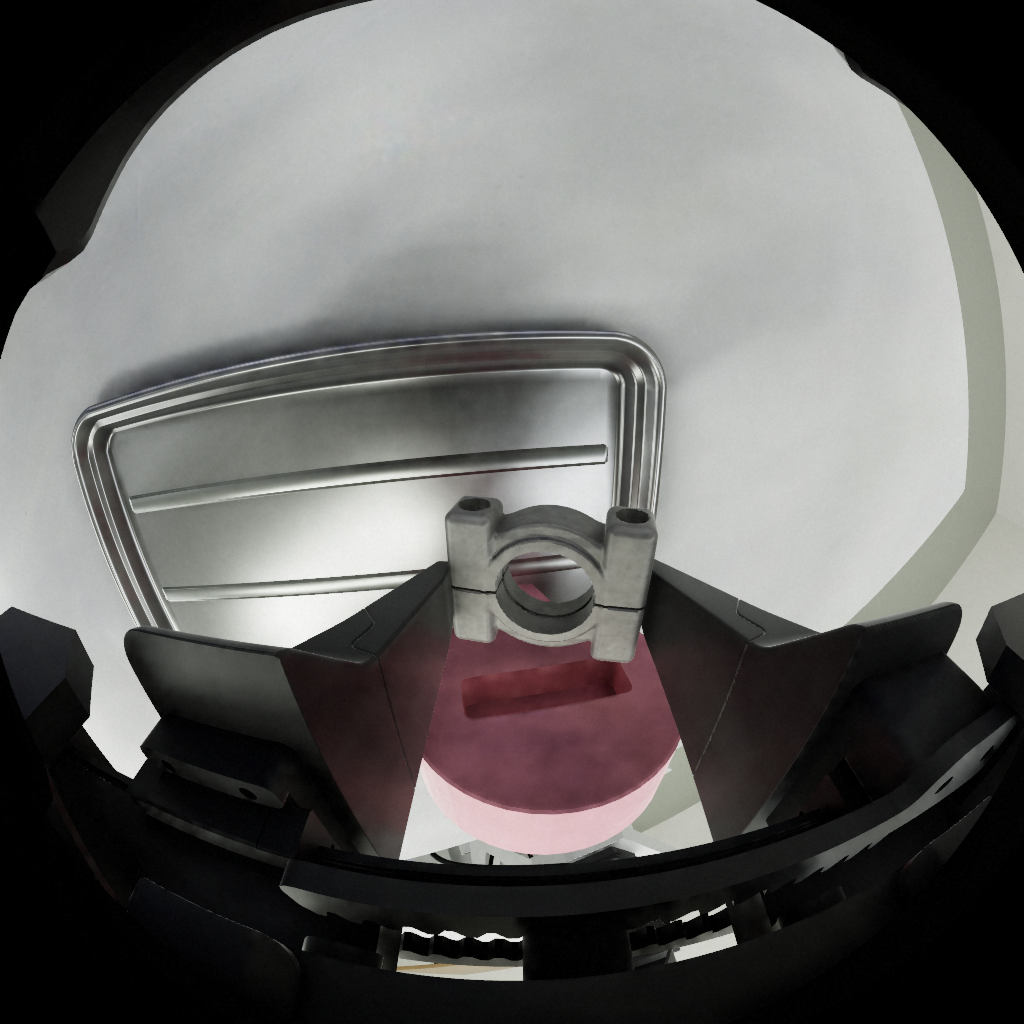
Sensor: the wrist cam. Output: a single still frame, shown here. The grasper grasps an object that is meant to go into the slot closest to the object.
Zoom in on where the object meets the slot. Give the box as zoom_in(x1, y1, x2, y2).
zoom_in(370, 380, 730, 740)
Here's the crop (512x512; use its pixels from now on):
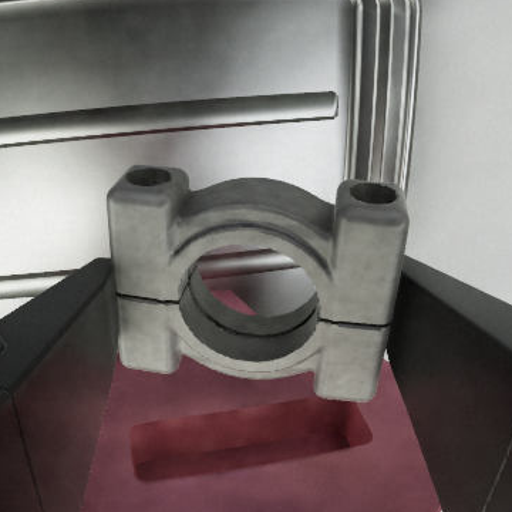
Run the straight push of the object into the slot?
Not yet. Turn the object 23.2 degrees counterclockwise, as seen from its tail end. Then push it straight in.
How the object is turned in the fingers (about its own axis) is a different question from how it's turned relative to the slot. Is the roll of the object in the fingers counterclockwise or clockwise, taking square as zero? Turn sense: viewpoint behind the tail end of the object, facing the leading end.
clockwise
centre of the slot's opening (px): (251, 435)
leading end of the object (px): (249, 370)
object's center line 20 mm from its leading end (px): (254, 284)
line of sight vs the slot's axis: 42.6 degrees
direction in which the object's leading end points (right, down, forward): [0.00, 0.91, 0.41]
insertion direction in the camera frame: [0.01, 0.91, 0.40]
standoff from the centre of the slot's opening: 20 mm
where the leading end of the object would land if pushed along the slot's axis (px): (246, 437)
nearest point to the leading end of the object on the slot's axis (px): (255, 368)
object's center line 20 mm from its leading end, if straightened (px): (253, 283)
